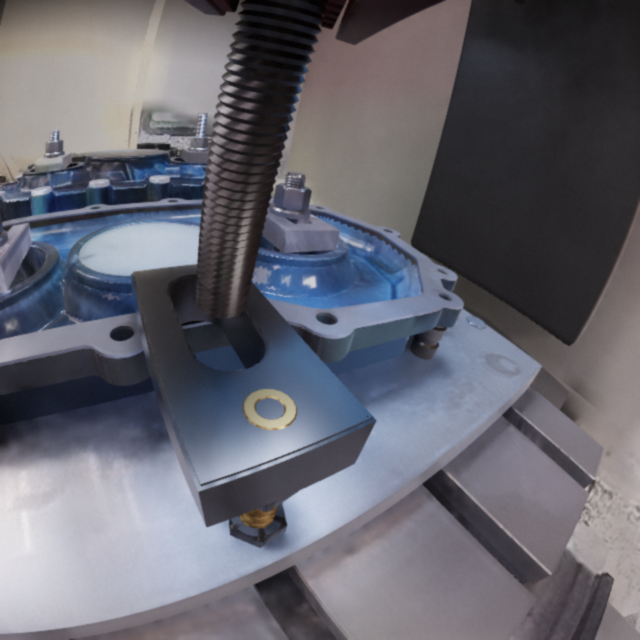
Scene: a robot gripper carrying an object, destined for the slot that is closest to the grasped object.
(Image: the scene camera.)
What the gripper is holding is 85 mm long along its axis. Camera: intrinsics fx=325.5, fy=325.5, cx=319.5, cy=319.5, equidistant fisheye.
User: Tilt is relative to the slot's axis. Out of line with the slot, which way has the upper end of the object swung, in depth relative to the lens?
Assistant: Toward the lens

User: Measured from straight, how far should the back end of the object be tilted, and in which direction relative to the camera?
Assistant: 17°, away from the camera

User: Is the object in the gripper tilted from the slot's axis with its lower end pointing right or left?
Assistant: left

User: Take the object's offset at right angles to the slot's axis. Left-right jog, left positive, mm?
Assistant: 2.8 mm
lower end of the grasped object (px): [221, 298]
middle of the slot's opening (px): [211, 313]
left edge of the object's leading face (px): [195, 296]
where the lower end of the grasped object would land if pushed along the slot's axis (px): [221, 311]
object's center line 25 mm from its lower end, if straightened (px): [228, 211]
